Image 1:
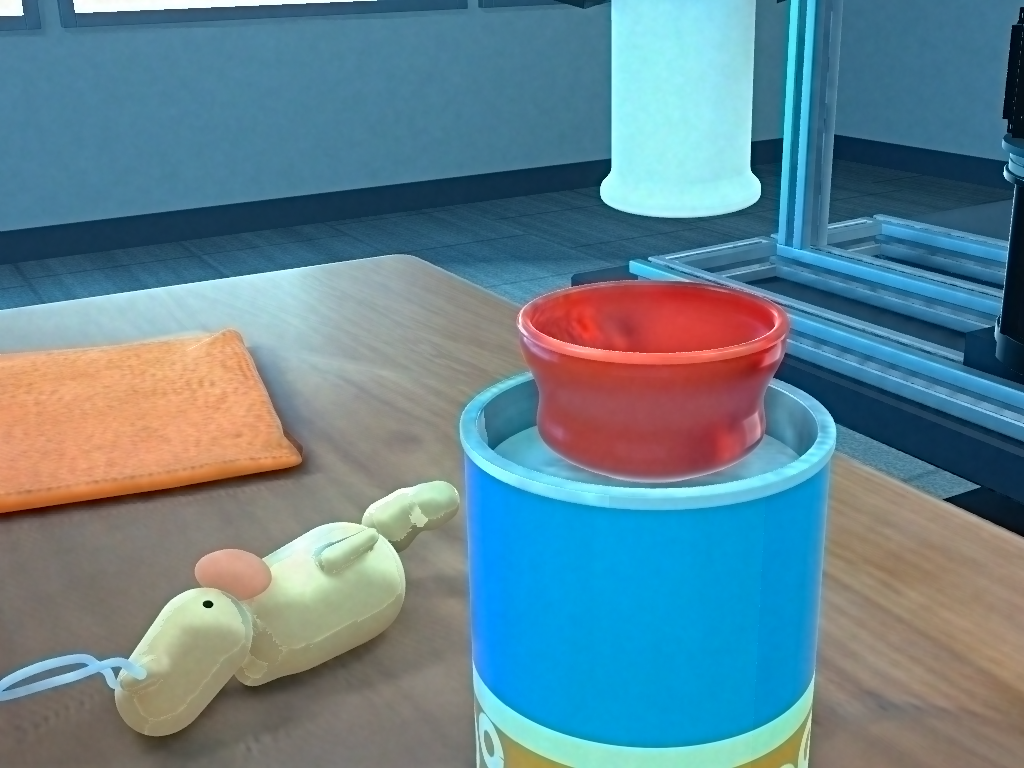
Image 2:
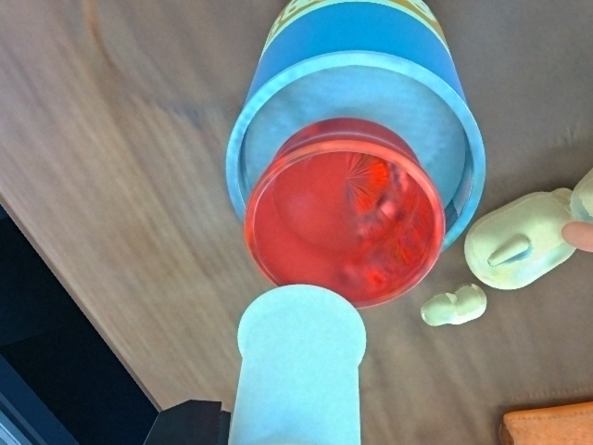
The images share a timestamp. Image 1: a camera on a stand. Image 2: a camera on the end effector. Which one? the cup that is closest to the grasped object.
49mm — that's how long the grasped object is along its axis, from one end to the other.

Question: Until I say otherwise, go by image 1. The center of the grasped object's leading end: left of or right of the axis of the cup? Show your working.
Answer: Leading end at (679, 196), cup at (651, 313)
Gap along the axis ≈ 17.1 mm
Pushed straight in, it lands at (677, 285)
Its miss has a component of 25.2 px right
Scale that way ≈ 5.52 px/mm
Offset = 25.2 / 5.52 = 4.6 mm
Final answer: Right
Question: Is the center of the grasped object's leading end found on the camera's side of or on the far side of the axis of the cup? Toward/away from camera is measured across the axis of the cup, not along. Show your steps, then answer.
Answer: Image 1: leading end at (679, 196), cup at (651, 313)
Image 2: leading end at (301, 336), cup at (343, 233)
Let g be the gap along the axis, d the offset away from image 1's camera, and s the offset to the right in image 1
s ≈ 4.6 mm
In image 1 it looks 21.7 mm out along the axis: 0.96 g + 0.28 d = 21.7
In image 2 it looks 23.8 mm out along the axis: 0.55 g + 0.81 d - 0.2 s = 23.8
Solving: g = 17.1 mm, d = 18.9 mm
Final answer: Far side
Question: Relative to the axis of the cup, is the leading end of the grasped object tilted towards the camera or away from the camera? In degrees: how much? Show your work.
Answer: If it were straight, the grasped object would be seen about 79° from end-on
It's seen about 75° from end-on
Its rear end leans 79 - 75 = 4° towards the camera, so its leading end points away from the camera
Final answer: Away, 4°
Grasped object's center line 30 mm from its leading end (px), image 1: (682, 28)
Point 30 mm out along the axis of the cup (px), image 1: (654, 140)
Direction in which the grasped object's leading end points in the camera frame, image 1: [0.04, 0.91, 0.41]
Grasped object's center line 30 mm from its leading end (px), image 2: (295, 433)
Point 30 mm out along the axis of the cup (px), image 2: (341, 317)
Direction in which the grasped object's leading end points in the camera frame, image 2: [0.05, -0.48, 0.88]
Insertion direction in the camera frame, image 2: [0.07, -0.54, 0.84]
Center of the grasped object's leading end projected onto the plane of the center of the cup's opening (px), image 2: (306, 289)
